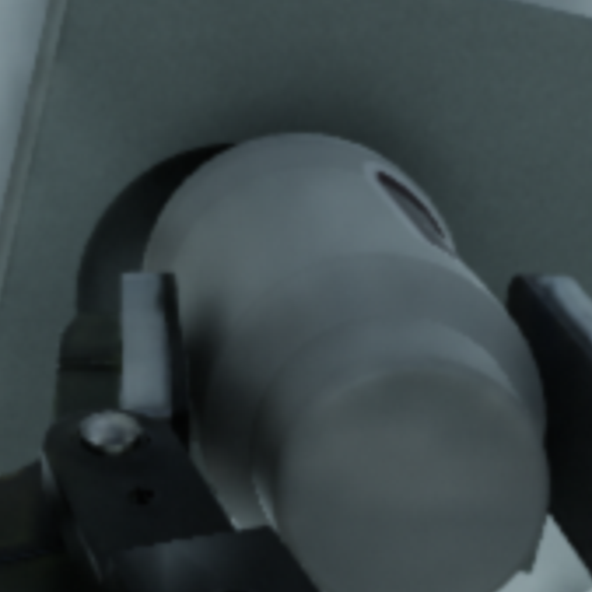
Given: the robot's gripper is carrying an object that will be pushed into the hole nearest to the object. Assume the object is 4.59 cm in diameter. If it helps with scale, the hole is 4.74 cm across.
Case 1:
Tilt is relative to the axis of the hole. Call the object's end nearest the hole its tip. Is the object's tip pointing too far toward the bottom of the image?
Yes
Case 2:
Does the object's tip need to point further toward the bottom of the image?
No
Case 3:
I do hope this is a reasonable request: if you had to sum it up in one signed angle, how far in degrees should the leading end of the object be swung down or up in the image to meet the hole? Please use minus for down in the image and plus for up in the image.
+2°
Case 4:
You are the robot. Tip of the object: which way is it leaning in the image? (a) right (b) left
a
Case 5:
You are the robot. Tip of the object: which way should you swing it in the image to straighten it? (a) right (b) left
b
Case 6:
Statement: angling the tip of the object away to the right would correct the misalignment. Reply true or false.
false
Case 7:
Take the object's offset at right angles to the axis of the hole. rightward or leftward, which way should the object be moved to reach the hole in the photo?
leftward
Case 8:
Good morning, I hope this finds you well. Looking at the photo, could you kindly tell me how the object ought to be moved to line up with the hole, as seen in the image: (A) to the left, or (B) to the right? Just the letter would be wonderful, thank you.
A
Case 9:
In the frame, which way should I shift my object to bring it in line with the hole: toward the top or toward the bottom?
bottom
